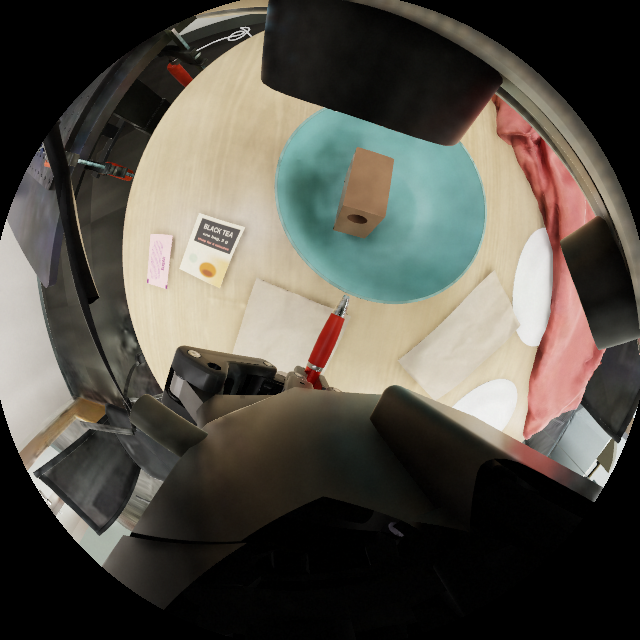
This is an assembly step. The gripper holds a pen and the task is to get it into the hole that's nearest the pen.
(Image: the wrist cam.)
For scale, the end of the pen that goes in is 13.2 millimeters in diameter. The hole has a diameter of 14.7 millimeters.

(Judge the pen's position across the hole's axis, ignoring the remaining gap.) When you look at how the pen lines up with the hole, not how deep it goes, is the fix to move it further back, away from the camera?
No

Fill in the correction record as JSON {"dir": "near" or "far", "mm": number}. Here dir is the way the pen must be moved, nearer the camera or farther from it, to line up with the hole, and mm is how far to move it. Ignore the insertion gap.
{"dir": "near", "mm": 3.0}

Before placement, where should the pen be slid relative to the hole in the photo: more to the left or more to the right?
It should be slid more to the left.

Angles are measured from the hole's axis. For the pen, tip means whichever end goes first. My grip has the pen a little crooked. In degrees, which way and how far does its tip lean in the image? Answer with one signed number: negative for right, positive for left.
-11°

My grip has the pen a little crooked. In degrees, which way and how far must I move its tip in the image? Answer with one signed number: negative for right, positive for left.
11°

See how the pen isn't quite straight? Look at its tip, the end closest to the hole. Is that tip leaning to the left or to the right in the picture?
Right
